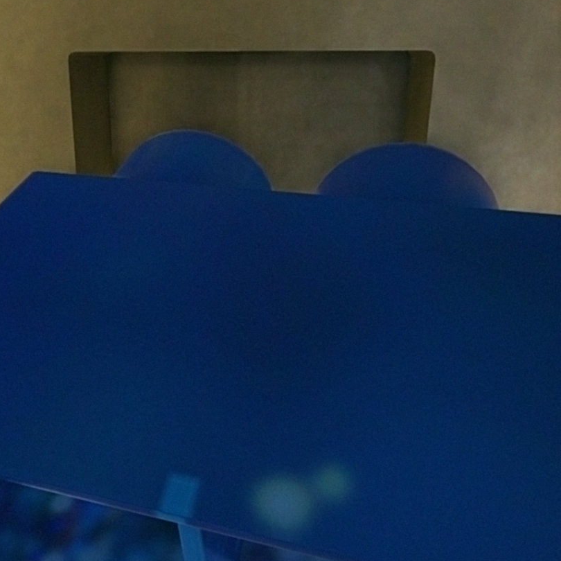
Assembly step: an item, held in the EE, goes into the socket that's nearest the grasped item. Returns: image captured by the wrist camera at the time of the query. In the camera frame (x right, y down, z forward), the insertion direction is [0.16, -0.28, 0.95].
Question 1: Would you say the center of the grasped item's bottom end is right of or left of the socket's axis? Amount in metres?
0.011 m right

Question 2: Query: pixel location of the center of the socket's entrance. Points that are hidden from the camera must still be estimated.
(239, 227)

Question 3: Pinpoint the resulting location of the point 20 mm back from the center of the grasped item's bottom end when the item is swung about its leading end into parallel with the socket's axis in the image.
(291, 333)

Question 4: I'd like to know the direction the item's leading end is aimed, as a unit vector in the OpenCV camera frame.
[0.26, -0.56, 0.79]

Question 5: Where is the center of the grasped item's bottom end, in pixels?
(293, 278)

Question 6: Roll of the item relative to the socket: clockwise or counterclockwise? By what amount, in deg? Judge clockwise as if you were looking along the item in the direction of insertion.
0°

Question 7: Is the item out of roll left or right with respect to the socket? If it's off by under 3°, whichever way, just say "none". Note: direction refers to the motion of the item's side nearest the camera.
none

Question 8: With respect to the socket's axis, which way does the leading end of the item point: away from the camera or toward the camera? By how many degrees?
19° toward

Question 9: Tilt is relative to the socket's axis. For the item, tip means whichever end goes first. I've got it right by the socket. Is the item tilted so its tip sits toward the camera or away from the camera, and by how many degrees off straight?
Tip toward the camera, 19°

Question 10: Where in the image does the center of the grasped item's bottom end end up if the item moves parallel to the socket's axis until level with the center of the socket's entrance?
(293, 255)

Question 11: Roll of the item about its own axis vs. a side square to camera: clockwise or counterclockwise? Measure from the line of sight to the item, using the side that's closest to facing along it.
counterclockwise

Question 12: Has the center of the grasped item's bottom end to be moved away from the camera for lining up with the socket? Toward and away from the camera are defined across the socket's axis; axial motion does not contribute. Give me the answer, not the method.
no

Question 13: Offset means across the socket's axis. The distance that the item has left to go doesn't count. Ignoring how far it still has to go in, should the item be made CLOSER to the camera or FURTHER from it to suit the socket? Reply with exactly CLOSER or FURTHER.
CLOSER

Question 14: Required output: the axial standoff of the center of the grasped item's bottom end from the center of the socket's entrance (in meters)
0.012
